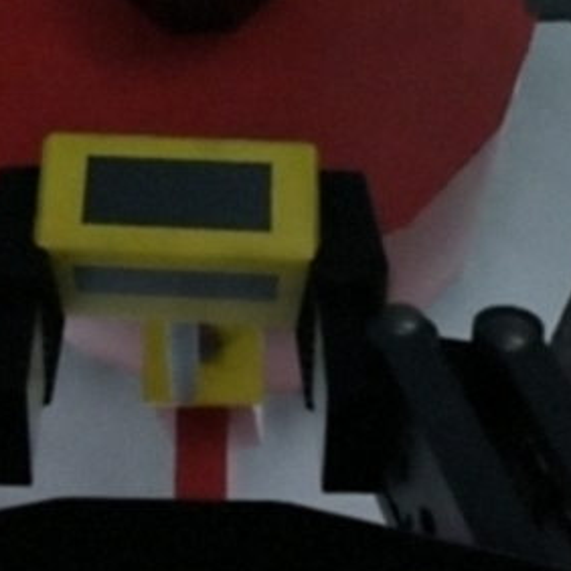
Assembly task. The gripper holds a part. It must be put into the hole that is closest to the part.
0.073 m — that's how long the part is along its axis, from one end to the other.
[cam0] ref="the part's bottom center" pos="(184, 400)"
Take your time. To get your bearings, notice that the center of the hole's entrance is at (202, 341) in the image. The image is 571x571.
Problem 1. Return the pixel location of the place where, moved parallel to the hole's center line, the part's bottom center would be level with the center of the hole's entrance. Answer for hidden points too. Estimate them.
(185, 402)

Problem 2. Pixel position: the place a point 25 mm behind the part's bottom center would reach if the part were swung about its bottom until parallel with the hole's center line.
(166, 358)

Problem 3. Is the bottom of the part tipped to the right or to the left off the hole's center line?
Left

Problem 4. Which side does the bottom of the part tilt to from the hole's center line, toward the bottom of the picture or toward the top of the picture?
Down

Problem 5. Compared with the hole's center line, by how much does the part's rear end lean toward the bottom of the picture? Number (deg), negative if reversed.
-5

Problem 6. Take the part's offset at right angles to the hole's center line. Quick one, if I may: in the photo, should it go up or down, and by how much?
Up, 9 mm

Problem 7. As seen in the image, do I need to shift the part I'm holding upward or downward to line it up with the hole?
upward
